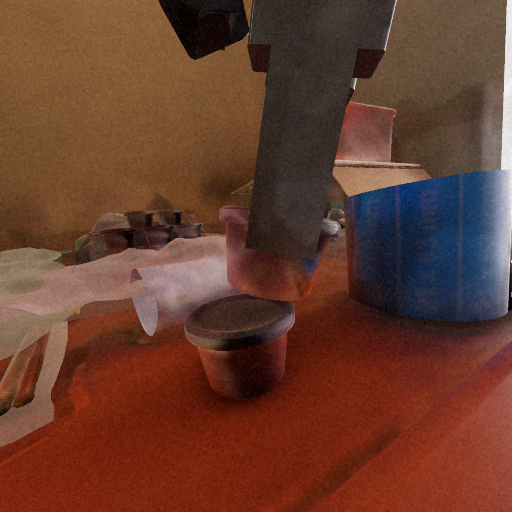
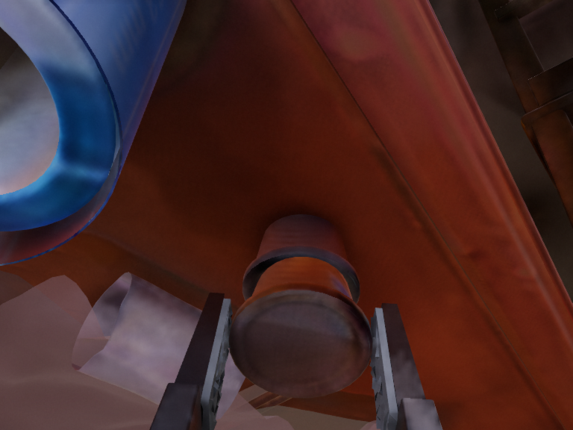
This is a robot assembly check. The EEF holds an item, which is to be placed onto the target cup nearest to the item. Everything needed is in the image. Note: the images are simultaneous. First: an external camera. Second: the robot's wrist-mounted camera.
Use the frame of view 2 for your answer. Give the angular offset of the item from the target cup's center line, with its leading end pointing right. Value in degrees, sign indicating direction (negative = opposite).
1
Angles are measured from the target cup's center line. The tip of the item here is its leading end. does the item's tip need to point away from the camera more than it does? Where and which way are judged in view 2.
no
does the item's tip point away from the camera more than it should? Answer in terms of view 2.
yes
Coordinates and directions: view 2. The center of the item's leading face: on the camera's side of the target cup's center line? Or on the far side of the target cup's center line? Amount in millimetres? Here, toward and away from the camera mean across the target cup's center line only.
12 mm to the camera's side
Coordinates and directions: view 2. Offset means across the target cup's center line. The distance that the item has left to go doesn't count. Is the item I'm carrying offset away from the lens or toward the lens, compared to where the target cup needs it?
It's offset toward the lens.
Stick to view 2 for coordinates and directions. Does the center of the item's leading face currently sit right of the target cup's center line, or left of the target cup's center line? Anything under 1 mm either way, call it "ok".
ok
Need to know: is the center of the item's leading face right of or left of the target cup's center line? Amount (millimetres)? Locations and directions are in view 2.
1 mm right
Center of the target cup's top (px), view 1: (239, 308)
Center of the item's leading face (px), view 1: (267, 286)
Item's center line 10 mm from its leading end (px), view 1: (272, 259)
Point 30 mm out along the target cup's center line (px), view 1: (230, 229)
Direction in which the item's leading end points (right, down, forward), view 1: [-0.15, 0.98, 0.14]
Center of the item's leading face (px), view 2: (302, 293)
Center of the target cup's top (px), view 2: (300, 295)
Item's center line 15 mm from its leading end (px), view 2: (301, 324)
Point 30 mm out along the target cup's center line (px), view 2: (298, 372)
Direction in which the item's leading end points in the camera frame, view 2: [0.05, -0.50, 0.86]
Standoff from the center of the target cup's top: 8 mm
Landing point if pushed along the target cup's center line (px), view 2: (303, 273)
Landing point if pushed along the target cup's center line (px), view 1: (269, 307)
